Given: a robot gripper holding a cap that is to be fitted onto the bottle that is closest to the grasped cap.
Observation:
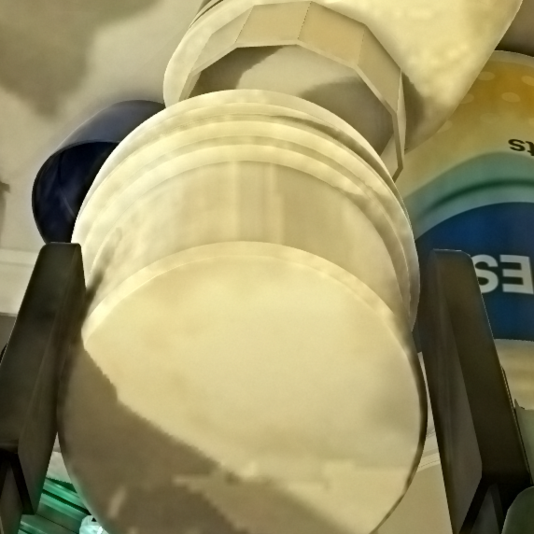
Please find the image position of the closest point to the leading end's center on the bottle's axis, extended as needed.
[252, 241]
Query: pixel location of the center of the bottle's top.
[283, 143]
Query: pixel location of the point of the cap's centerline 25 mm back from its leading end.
[241, 295]
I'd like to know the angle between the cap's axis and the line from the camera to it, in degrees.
26
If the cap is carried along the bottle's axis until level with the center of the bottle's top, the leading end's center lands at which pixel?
[274, 141]
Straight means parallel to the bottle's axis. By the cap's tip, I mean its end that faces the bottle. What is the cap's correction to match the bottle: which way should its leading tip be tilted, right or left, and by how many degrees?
Right, 9 degrees
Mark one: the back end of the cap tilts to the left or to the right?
right
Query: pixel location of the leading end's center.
[241, 238]
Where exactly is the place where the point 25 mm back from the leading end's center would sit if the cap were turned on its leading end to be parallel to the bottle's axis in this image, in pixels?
[213, 319]
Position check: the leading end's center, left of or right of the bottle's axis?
left
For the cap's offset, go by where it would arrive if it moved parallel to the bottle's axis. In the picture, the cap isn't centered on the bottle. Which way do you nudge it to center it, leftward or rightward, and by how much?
Rightward, 3 mm
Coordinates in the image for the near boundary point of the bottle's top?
[316, 45]
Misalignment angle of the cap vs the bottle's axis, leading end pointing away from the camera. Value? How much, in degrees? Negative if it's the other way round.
18
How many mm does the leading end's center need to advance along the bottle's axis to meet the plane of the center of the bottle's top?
40 mm
